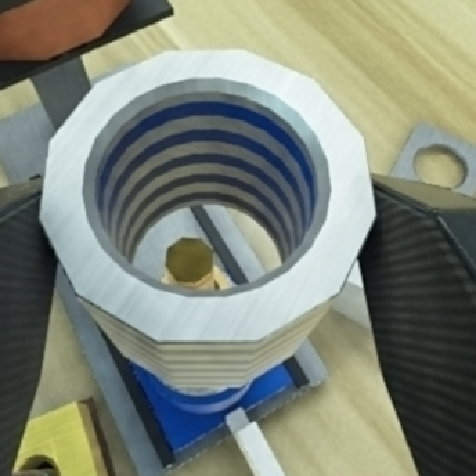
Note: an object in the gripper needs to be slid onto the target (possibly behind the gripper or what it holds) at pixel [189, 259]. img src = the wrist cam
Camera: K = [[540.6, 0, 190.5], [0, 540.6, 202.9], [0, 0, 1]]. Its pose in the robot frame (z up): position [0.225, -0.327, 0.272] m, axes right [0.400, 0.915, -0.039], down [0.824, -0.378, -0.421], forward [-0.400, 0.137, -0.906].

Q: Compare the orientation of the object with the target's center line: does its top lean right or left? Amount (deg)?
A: 1° right
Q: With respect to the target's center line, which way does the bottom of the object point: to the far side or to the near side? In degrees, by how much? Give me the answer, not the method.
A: 1° to the near side
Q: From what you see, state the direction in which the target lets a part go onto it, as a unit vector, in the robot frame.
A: [0.00, 0.00, -1.00]
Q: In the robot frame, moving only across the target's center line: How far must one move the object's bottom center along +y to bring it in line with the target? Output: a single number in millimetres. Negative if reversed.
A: -0.9
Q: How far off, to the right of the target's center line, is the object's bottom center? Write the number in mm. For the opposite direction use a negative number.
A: 3.6
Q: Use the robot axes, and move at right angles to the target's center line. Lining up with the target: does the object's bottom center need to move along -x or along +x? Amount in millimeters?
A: 8.2 mm -x
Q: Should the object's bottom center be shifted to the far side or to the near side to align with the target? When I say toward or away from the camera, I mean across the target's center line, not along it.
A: far side
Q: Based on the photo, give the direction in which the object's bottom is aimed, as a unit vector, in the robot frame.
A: [0.00, -0.01, -1.00]
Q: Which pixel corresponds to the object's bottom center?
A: (206, 274)
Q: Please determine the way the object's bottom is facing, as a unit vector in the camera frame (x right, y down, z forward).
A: [0.03, 0.43, 0.90]
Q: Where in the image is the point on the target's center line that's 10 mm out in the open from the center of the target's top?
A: (187, 245)
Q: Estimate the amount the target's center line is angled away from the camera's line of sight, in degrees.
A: 19
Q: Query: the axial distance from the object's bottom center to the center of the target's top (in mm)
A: 10.9
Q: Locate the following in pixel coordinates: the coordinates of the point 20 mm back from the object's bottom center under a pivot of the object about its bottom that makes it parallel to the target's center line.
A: (205, 241)
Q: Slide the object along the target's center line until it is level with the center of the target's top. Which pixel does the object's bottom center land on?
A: (207, 288)
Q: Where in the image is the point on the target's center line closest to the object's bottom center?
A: (187, 243)
